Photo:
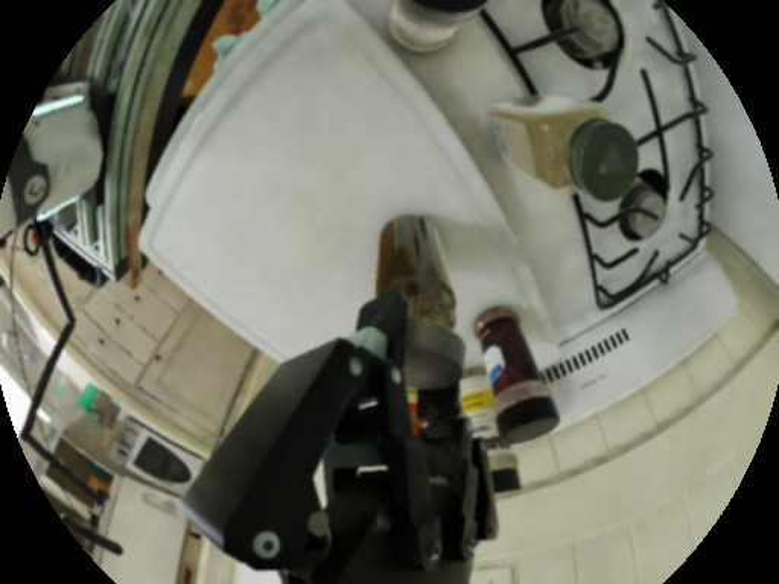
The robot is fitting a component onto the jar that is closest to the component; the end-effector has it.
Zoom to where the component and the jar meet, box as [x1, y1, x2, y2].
[350, 240, 510, 400]
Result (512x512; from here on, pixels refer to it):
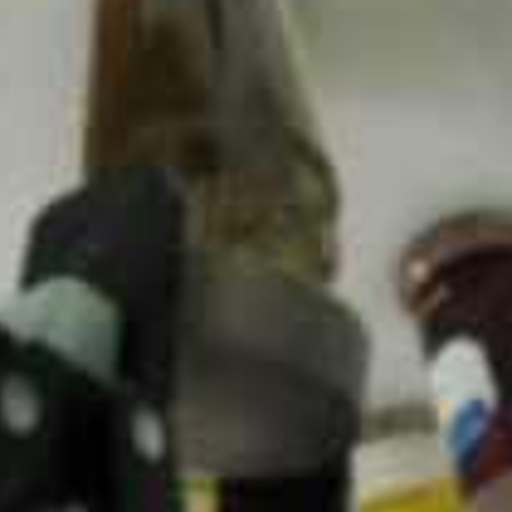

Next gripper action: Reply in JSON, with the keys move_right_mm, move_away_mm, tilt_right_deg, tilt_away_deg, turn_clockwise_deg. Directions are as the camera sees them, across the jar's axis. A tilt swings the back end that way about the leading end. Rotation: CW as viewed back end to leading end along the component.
{"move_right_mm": 0.2, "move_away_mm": -2.2, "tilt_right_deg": 14, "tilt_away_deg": -8, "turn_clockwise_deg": 0}
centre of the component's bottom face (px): x=219, y=337
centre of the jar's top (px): x=215, y=272
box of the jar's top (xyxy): [89, 176, 341, 350]
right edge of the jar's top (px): x=342, y=259
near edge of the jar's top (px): x=206, y=174
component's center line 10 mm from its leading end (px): x=207, y=396
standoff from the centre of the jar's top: 11.2 mm
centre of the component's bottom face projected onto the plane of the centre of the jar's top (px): x=214, y=281
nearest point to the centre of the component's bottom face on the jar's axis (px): x=220, y=327
